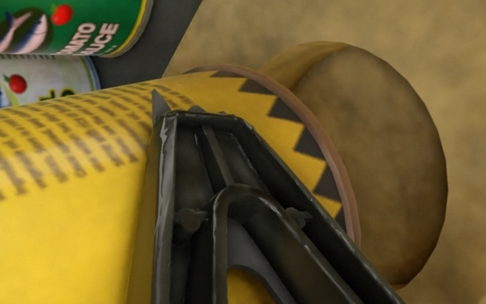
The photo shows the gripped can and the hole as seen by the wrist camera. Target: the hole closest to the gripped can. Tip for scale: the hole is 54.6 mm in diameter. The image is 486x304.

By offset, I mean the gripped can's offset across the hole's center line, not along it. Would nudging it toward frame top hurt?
No
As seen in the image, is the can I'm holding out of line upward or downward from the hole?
downward
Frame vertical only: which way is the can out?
Toward the bottom
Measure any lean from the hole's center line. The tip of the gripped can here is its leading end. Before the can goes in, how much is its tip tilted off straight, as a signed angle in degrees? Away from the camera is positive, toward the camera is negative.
-2.9°
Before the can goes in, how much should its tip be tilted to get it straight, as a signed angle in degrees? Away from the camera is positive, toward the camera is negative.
+2.9°
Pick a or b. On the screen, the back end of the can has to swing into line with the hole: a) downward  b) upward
b
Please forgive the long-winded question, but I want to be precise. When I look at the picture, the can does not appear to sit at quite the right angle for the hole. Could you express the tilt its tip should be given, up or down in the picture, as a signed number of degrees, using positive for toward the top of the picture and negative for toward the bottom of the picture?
-7.2°
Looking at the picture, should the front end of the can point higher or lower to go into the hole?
lower
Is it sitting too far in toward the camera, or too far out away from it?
Too far out away from it
